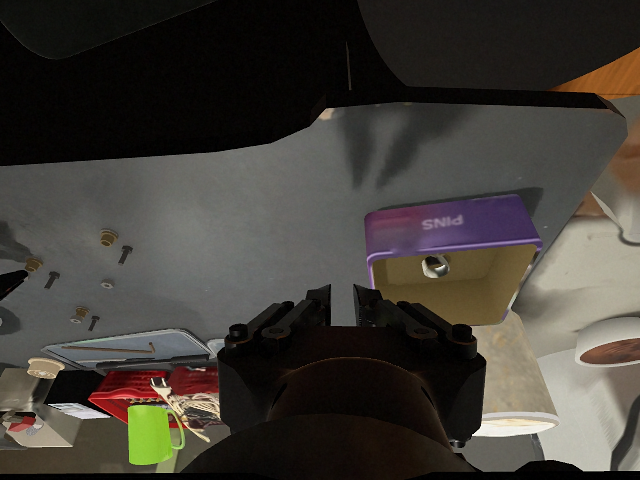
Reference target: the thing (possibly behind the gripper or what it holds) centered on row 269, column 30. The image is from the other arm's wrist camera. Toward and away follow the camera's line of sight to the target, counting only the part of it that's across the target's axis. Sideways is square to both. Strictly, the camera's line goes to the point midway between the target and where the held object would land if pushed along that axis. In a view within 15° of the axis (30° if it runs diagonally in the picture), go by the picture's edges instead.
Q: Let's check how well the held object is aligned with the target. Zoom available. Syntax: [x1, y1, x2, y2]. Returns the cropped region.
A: [0, 230, 100, 330]
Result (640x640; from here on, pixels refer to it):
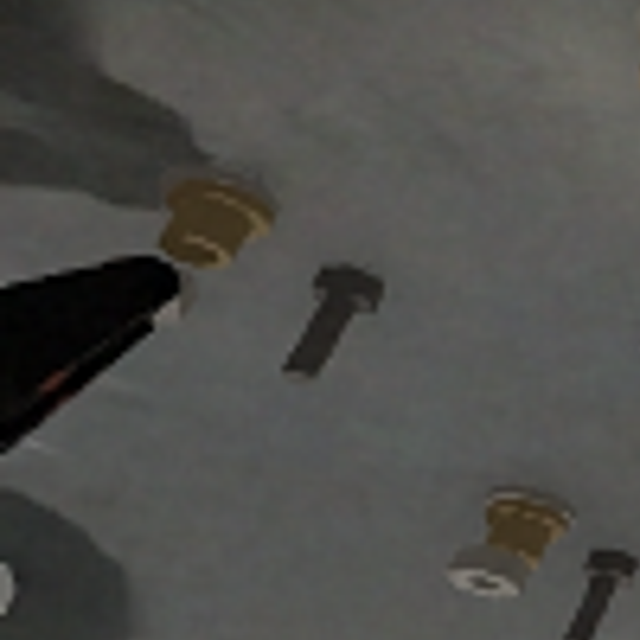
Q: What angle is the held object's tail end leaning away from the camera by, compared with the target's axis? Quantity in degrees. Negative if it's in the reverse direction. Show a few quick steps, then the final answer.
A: If it were straight, the held object would be seen about 65° from end-on
It's seen about 61° from end-on
Its tail end leans 65 - 61 = 4° towards the camera, so its leading end points away from the camera
Answer: -4
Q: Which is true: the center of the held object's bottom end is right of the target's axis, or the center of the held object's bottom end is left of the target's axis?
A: left
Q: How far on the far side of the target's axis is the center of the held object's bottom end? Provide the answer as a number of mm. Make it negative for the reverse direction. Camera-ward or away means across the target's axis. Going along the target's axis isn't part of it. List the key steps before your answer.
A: Leading end at [152, 277], target at [194, 252]
Gap along the axis ≈ 2.8 mm
Pushed straight on, it lands at [162, 262]
Its miss has a component of 21.4 px away from the camera
Scale that way ≈ 2.97 px/mm
Offset = 21.4 / 2.97 = 7.2 mm
Answer: 7.2
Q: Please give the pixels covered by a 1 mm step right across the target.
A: 7.8
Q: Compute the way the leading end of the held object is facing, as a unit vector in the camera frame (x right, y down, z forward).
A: [-0.05, -0.75, 0.66]
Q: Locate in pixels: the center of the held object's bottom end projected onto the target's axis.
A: [184, 266]
